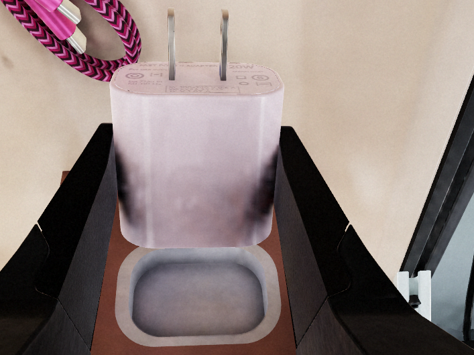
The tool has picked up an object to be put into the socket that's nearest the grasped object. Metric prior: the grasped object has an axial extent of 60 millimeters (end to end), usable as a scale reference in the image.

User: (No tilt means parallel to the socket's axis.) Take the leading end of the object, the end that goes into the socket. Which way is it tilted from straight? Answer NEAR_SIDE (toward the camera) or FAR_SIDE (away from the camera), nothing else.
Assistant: NEAR_SIDE

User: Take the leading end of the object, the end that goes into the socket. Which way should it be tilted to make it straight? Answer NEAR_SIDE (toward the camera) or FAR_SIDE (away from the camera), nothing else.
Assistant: FAR_SIDE

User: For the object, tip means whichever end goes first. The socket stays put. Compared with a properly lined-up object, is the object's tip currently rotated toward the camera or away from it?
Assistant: The tip is rotated 23° toward the camera.

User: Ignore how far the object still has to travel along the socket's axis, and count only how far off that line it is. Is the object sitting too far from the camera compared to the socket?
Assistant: Yes

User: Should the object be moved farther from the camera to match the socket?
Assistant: No
